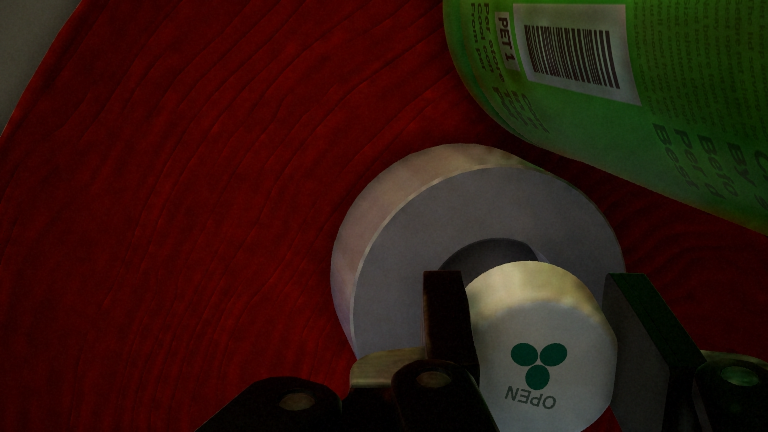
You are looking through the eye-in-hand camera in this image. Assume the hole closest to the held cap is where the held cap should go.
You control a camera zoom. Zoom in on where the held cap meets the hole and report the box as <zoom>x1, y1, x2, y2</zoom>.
<zoom>370, 142, 660, 432</zoom>
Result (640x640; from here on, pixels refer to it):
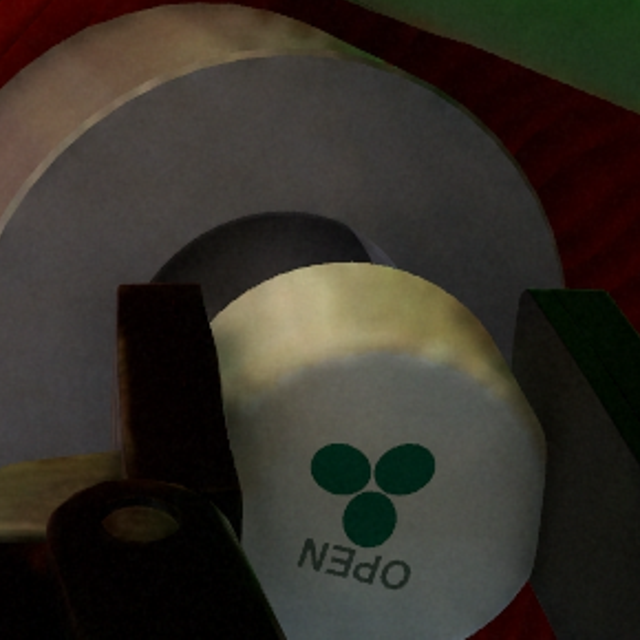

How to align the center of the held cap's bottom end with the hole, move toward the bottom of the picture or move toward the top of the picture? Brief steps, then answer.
Leading end at [337, 419], hole at [272, 364]
Gap along the axis ≈ 22.7 mm
Pushed straight in, it lands at [258, 339]
Its miss has a component of 25.9 px toward the top of the picture
Scale that way ≈ 9.73 px/mm
Offset = 25.9 / 9.73 = 2.7 mm
Answer: Down

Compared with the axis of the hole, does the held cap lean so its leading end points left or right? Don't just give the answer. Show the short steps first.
Leading end at [337, 419]
10 mm back along its center line: [356, 469]
If it were straight, that would be at [378, 460]
The difference has a component of 21.6 px left
At about 11.53 px/mm, that's 21.6 / 11.53 = 1.9 mm
Its rear end leans asin(1.9 / 10) = 11° that way, so its leading end points right
Answer: Right

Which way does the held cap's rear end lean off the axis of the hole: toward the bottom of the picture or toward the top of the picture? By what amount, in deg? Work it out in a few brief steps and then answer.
Leading end at [337, 419]
10 mm back along its center line: [356, 469]
If it were straight, that would be at [378, 460]
The difference has a component of 8.2 px toward the bottom of the picture
At about 11.4 px/mm, that's 8.2 / 11.4 = 0.7 mm
Its rear end leans asin(0.7 / 10) = 4° that way, so its leading end points toward the top of the picture
Answer: Down, 4°
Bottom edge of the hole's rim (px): [268, 512]
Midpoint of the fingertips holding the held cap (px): [350, 397]
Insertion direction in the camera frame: [-0.20, -0.22, 0.95]
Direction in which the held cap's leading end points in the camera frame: [-0.01, -0.30, 0.95]
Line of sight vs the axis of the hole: 26°
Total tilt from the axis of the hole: 12°
